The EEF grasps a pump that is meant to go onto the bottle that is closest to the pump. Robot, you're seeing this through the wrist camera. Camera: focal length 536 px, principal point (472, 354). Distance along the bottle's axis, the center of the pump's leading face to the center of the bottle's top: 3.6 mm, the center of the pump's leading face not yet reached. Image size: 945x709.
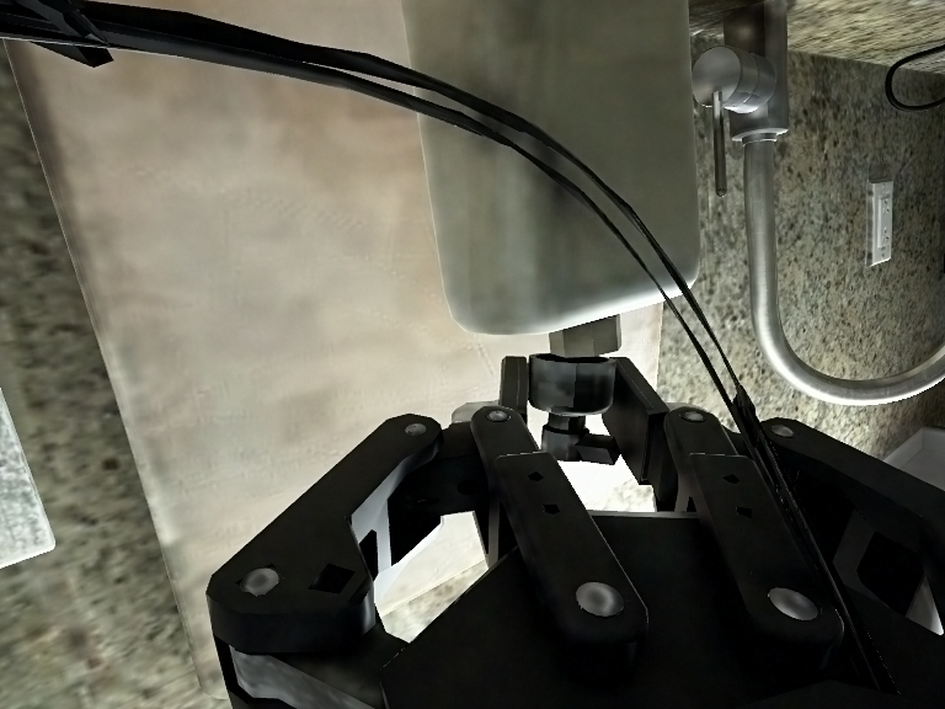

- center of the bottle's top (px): (586, 348)
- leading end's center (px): (571, 356)
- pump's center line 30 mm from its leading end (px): (563, 453)
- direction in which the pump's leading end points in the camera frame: [0.05, -0.99, -0.15]
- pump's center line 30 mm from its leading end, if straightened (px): (580, 450)
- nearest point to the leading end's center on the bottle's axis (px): (587, 361)
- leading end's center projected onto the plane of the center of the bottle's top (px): (570, 344)
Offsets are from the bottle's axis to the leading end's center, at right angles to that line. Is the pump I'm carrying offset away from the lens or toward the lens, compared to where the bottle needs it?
It's offset away from the lens.
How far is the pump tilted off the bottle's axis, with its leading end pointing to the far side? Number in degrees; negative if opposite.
5
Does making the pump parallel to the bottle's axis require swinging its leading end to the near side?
yes
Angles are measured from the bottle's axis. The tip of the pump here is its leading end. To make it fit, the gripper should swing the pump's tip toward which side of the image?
Left
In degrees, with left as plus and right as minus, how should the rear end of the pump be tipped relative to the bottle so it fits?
-10°
